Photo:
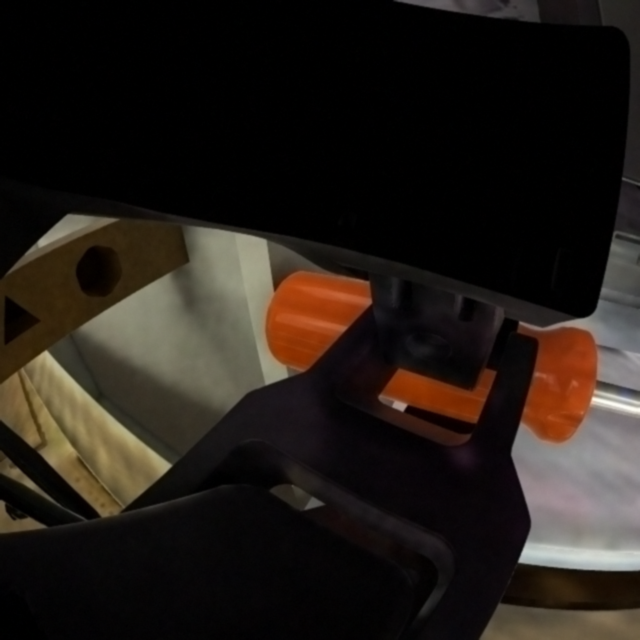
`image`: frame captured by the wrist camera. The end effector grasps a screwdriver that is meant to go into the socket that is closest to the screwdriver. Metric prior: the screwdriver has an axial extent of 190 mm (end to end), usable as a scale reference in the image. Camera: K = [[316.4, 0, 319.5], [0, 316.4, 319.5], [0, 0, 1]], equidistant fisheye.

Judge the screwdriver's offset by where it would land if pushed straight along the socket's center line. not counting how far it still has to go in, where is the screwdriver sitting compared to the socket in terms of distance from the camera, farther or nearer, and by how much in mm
nearer, 2 mm
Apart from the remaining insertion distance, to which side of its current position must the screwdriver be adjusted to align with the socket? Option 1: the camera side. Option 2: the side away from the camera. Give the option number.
2
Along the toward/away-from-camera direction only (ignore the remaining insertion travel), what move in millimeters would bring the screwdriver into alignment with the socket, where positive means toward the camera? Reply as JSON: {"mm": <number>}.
{"mm": -2}
